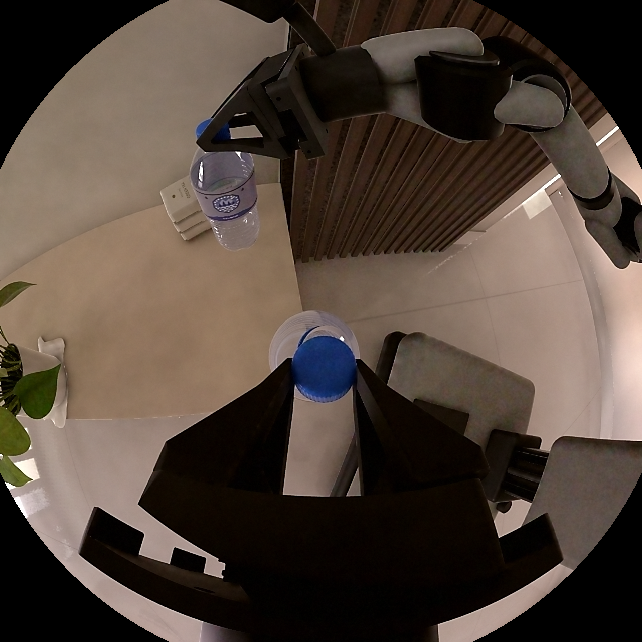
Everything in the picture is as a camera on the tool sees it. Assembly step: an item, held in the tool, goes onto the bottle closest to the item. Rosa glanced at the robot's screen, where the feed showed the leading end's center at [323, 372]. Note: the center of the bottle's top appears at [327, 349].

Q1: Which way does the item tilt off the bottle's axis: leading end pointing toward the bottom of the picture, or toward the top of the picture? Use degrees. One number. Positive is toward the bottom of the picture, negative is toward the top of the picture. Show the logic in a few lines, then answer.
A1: Leading end at [323, 372]
10 mm back along its center line: [324, 366]
If it were straight, that would be at [327, 372]
The difference has a component of 6.1 px toward the top of the picture
At about 2.27 px/mm, that's 6.1 / 2.27 = 2.7 mm
Its back end leans asin(2.7 / 10) = 16° that way, so its leading end points toward the bottom of the picture
Answer: 16

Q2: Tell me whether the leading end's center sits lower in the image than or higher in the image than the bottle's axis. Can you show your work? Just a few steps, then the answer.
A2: Leading end at [323, 372], bottle at [327, 349]
Gap along the axis ≈ 6.9 mm
Pushed straight on, it lands at [321, 372]
Its miss has a component of 22.5 px toward the bottom of the picture
Scale that way ≈ 1.96 px/mm
Offset = 22.5 / 1.96 = 11.5 mm
Answer: Lower

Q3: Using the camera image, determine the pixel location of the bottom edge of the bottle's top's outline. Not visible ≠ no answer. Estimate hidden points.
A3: [327, 375]

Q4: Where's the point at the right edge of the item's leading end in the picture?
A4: [354, 370]

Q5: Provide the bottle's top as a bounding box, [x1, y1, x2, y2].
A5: [302, 325, 351, 374]

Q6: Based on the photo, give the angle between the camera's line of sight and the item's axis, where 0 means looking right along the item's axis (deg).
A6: 15 degrees

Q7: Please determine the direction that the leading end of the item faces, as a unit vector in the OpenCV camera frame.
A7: [0.01, 0.46, 0.89]
